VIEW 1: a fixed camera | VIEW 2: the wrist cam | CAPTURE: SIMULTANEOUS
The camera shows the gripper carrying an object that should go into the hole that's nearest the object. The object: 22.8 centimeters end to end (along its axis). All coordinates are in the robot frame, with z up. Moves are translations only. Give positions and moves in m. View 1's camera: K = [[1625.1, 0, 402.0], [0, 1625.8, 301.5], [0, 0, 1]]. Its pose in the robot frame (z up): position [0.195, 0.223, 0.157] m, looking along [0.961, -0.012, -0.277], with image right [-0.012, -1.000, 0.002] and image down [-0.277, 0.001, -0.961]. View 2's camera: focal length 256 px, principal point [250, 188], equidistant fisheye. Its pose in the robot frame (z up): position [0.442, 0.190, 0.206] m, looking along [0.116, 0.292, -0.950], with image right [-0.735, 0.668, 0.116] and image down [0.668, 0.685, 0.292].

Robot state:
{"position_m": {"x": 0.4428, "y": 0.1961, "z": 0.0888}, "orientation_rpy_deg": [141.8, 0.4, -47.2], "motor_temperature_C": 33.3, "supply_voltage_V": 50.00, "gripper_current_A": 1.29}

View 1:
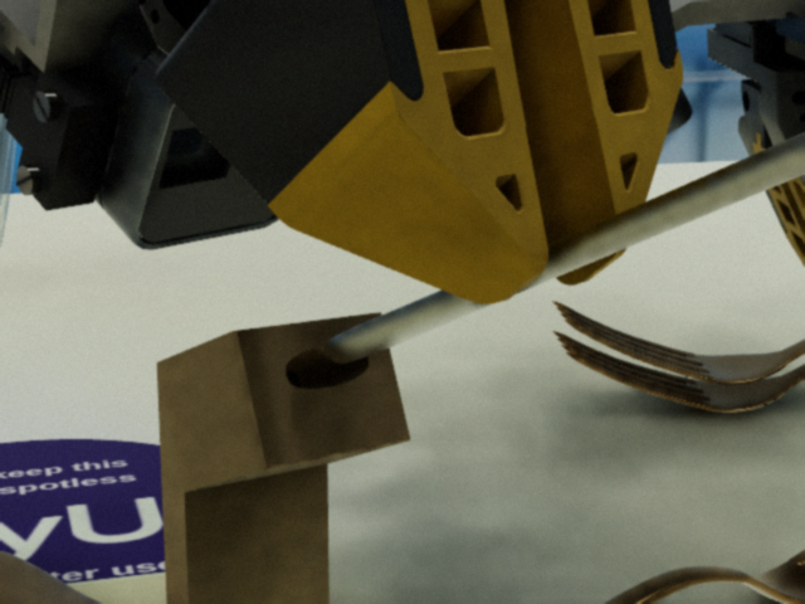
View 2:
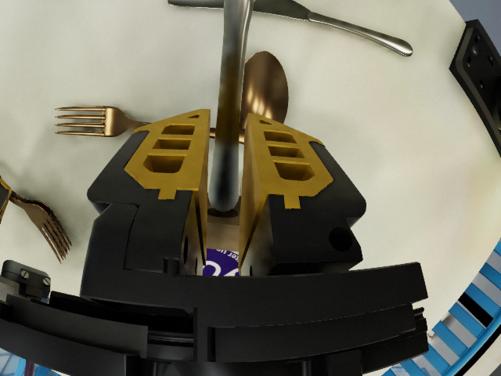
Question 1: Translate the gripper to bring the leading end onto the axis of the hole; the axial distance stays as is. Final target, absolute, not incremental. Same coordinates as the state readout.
{"x": 0.4422, "y": 0.1956, "z": 0.0871}
